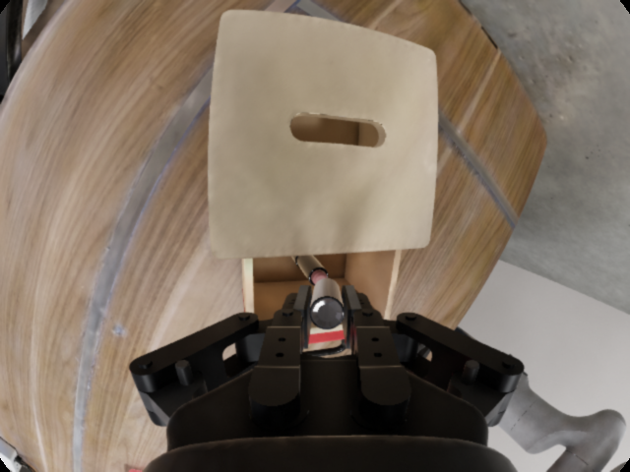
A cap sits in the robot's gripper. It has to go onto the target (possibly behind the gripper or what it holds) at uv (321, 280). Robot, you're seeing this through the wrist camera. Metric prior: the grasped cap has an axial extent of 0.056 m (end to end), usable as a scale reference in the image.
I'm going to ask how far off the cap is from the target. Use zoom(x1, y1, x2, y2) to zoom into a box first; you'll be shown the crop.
zoom(280, 240, 380, 340)
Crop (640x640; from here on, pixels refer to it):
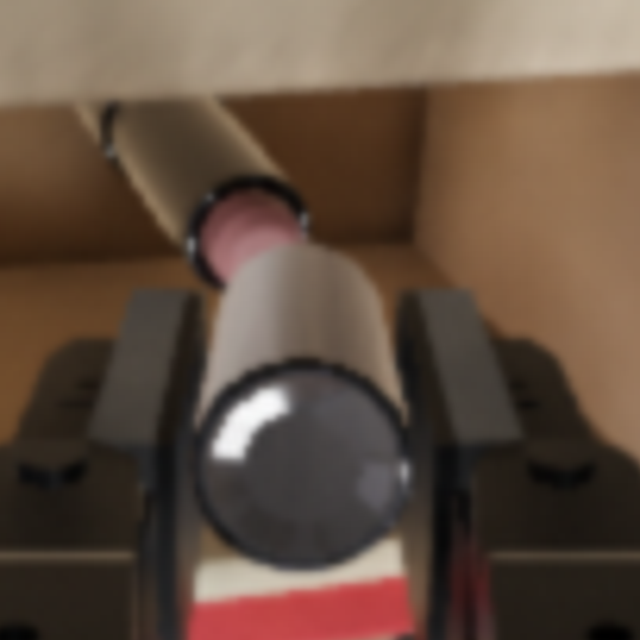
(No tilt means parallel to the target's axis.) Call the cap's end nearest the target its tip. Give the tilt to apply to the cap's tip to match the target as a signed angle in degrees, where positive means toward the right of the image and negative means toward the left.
-18°
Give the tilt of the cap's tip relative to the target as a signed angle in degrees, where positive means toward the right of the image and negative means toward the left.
+18°
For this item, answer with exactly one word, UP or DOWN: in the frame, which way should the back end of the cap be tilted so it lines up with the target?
DOWN
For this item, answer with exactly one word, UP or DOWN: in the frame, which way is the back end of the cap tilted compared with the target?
UP
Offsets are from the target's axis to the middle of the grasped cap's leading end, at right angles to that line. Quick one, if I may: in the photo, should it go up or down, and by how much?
Up, 2.9 mm
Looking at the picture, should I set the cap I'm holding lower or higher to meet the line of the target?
higher
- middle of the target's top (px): (266, 258)
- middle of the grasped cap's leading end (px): (299, 324)
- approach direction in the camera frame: [-0.28, -0.23, 0.93]
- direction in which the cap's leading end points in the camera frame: [0.04, 0.00, 1.00]
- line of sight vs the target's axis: 29 degrees
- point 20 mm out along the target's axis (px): (321, 329)
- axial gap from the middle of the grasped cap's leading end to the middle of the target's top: 12.5 mm
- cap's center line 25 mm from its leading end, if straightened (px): (378, 428)
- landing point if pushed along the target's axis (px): (266, 280)
